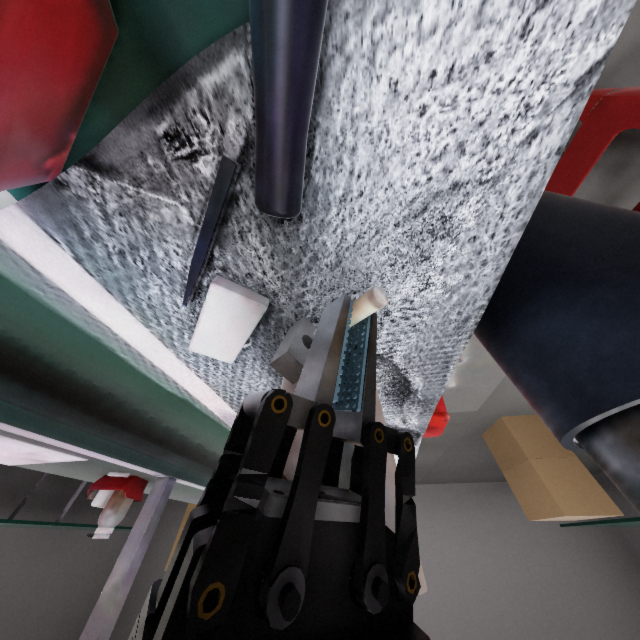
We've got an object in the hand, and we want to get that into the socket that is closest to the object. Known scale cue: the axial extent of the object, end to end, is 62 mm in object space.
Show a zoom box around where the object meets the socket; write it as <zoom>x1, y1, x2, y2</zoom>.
<zoom>270, 280, 370, 380</zoom>
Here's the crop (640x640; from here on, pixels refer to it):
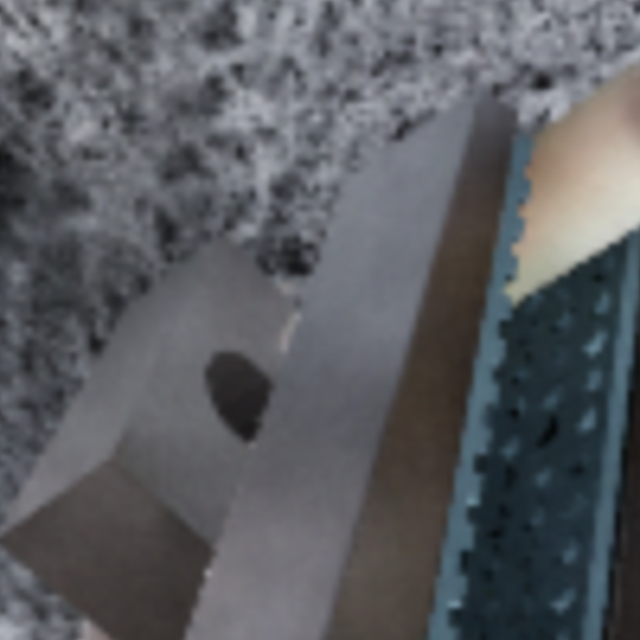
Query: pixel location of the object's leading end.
[318, 363]
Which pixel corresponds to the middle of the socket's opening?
[246, 398]
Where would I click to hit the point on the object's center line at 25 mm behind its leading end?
[449, 274]
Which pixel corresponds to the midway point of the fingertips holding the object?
[506, 226]
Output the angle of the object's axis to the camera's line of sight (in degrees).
43
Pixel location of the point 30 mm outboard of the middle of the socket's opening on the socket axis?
[420, 278]
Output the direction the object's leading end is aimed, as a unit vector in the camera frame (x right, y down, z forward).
[-0.56, 0.44, 0.70]
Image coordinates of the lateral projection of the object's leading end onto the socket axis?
[322, 346]
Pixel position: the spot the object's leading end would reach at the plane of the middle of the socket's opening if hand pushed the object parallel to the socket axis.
[240, 416]
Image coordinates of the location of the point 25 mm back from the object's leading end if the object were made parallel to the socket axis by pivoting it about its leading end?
[476, 255]
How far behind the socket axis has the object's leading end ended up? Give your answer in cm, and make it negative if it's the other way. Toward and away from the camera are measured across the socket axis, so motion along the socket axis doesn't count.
-0.3
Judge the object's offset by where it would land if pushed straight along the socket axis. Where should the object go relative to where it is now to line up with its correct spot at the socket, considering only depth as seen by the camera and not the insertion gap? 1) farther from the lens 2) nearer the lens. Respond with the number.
1
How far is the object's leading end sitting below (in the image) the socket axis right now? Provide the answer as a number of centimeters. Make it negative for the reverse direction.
0.1
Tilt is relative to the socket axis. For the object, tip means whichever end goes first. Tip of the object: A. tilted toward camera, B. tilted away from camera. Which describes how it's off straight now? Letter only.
B
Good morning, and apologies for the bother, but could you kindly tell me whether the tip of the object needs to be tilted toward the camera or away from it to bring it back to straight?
Toward
